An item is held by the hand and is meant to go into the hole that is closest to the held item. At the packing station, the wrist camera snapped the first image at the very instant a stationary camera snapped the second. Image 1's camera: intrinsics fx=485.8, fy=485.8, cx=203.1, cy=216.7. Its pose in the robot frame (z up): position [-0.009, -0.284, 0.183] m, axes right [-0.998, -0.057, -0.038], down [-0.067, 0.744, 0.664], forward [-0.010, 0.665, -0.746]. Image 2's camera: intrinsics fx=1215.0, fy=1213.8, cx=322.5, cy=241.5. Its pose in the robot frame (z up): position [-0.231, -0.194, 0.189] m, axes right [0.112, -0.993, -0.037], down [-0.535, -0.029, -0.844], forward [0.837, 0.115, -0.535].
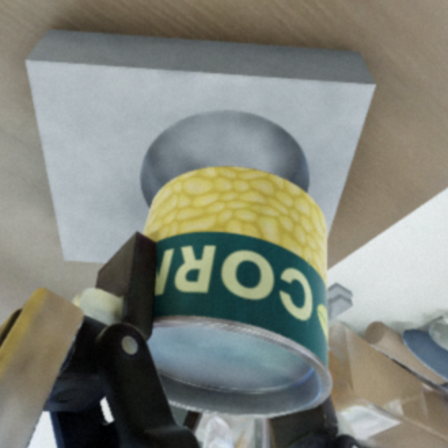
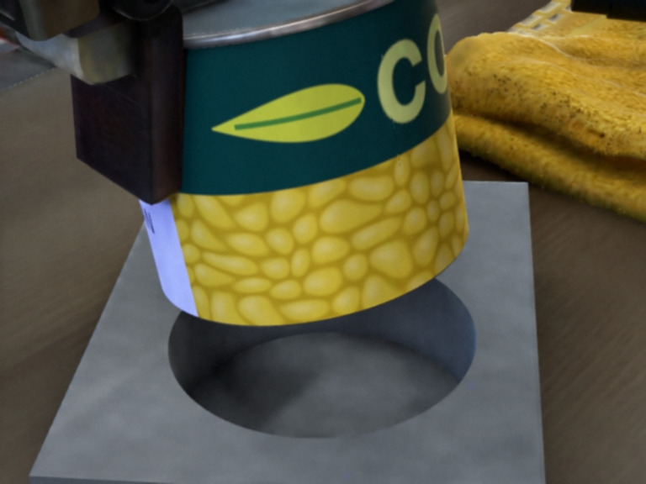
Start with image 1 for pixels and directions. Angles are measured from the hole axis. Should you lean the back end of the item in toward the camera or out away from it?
toward
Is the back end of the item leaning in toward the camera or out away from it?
away
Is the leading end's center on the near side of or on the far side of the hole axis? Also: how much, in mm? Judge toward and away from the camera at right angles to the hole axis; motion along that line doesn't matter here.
Far side, 0.6 mm
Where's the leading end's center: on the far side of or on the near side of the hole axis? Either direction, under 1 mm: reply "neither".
neither
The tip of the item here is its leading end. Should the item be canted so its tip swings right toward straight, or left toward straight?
Left
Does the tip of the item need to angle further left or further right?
Further left
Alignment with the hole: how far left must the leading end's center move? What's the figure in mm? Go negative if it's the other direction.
4.6
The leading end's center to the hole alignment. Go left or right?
Left
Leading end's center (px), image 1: (236, 229)
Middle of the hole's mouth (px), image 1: (224, 185)
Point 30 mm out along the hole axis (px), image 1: (223, 237)
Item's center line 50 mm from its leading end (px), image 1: (217, 358)
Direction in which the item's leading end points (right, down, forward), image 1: [0.16, -0.76, 0.63]
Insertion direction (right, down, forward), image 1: [0.04, -0.66, 0.75]
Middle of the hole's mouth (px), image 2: (321, 335)
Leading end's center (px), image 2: (313, 250)
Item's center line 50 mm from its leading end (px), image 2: (267, 14)
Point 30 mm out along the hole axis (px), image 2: (316, 218)
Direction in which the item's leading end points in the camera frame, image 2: [0.17, 0.89, 0.41]
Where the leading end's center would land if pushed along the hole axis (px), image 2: (318, 347)
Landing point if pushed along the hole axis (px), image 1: (235, 186)
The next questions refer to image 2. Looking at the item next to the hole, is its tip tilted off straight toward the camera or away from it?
Its tip is tilted off toward the camera.
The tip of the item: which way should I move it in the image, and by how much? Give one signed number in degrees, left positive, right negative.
8°
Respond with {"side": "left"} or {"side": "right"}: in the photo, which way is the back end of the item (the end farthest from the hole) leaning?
{"side": "left"}
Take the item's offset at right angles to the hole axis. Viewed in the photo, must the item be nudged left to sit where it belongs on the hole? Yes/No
No
